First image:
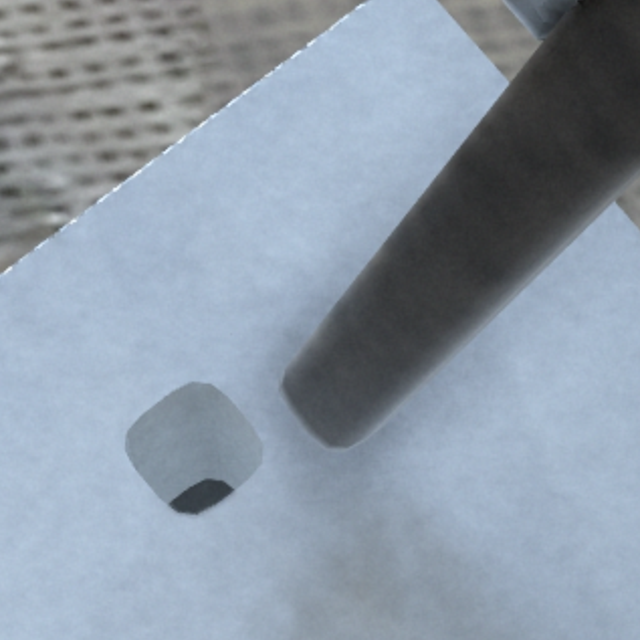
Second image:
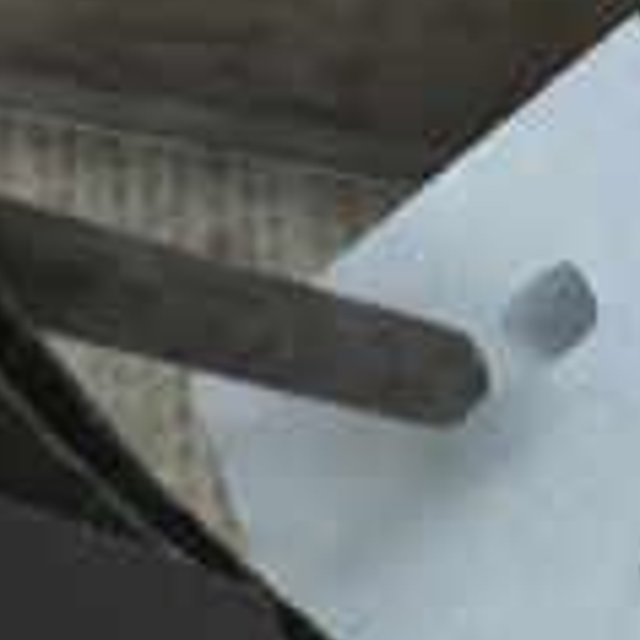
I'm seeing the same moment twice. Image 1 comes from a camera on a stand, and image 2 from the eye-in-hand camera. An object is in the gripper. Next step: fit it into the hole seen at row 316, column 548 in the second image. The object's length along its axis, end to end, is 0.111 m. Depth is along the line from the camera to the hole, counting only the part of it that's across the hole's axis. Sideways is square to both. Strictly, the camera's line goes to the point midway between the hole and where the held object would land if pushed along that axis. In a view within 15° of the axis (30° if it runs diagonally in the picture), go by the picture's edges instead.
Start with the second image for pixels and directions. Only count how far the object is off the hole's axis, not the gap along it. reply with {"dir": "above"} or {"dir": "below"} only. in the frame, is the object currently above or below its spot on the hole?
{"dir": "below"}
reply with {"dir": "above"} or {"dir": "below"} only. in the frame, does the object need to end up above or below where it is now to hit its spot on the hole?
{"dir": "above"}
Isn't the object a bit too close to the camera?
Yes
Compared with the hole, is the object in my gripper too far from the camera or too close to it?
It's too close to the camera.
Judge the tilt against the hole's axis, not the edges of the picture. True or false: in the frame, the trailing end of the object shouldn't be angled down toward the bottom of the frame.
True
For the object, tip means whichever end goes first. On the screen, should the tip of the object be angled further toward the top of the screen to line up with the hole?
No
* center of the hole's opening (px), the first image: (194, 447)
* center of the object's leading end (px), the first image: (336, 395)
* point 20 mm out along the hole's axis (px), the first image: (180, 357)
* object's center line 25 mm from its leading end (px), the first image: (426, 297)
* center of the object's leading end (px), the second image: (458, 383)
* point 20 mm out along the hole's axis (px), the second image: (405, 214)
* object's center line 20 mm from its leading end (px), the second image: (277, 334)
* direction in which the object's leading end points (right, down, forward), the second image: [0.76, 0.19, 0.62]
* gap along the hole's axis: 10.0 mm
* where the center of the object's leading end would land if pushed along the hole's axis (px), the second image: (529, 429)
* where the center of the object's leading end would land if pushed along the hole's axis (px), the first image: (335, 437)
